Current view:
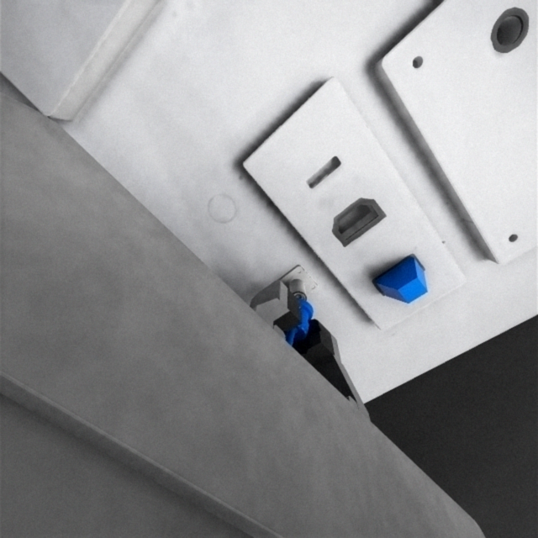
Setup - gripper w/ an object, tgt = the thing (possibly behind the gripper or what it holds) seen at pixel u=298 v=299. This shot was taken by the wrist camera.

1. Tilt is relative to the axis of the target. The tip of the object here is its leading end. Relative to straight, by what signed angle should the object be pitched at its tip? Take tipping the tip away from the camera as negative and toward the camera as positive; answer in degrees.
-14°
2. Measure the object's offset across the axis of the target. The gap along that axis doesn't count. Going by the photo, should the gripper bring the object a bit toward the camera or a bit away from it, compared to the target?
A bit toward the camera, 1.5 mm.
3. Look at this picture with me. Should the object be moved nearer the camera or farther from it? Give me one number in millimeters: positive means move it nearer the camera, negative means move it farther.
+1.5 mm
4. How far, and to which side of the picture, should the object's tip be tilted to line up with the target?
17° to the left
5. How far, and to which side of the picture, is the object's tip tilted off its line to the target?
17° to the right
